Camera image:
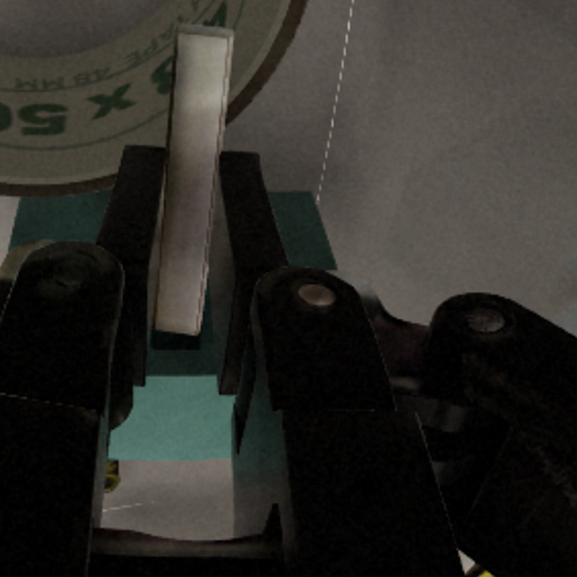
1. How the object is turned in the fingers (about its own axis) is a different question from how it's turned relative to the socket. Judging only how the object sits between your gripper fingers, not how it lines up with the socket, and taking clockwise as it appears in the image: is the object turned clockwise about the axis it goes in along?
Yes

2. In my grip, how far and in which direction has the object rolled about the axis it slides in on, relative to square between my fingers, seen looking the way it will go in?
6° clockwise

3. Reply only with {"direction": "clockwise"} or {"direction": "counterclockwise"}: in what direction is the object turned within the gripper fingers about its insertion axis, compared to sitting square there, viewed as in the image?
{"direction": "clockwise"}

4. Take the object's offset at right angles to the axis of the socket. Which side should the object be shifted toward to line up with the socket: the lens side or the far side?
the far side

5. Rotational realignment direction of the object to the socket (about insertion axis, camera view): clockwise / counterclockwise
counterclockwise

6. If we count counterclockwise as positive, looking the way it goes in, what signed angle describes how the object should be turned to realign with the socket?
11°

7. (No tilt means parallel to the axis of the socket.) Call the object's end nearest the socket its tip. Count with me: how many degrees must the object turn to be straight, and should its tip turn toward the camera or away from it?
8 degrees, away from the camera.

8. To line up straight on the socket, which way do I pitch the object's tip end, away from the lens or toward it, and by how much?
Away from the lens, 8°
